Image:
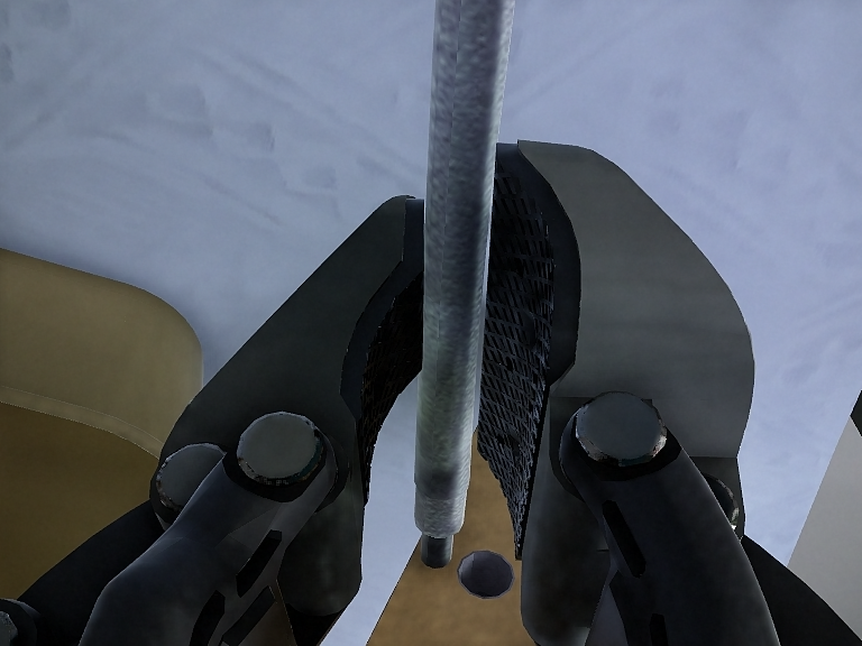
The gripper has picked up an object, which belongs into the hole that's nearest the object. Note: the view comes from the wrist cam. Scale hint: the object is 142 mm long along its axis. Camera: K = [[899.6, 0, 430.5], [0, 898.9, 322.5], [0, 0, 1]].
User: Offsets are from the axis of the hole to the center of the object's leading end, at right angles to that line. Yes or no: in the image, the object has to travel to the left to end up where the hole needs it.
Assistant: No
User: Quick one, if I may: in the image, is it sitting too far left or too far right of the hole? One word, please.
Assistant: left
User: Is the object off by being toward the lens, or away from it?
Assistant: Away from the lens, 0.9 mm.
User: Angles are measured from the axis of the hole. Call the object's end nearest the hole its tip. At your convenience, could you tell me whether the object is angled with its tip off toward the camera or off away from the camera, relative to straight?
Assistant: Toward
